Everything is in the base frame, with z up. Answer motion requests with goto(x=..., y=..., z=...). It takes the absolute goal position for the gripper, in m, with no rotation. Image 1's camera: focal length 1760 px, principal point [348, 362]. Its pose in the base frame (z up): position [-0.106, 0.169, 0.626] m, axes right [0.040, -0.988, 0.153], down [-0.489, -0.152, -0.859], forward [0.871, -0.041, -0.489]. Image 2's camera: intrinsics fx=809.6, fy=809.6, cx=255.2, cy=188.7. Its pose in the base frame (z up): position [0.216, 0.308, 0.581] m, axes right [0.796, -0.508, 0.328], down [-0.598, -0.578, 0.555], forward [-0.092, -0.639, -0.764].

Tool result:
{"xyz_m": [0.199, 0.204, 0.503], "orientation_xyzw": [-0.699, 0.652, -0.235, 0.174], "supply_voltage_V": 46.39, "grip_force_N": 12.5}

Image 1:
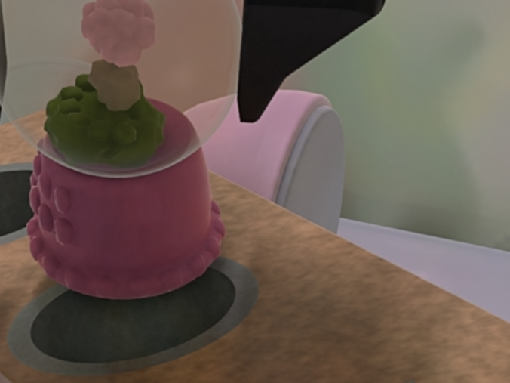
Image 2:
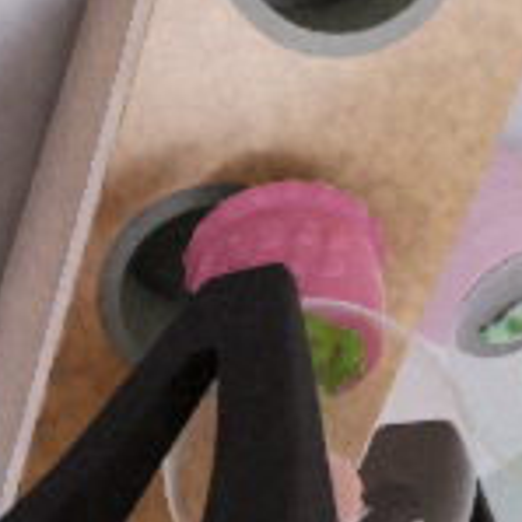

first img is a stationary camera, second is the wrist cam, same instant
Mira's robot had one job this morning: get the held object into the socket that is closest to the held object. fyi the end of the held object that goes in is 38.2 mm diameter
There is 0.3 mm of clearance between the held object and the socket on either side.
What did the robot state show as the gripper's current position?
[0.199, 0.204, 0.503]
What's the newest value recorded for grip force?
12.5 N
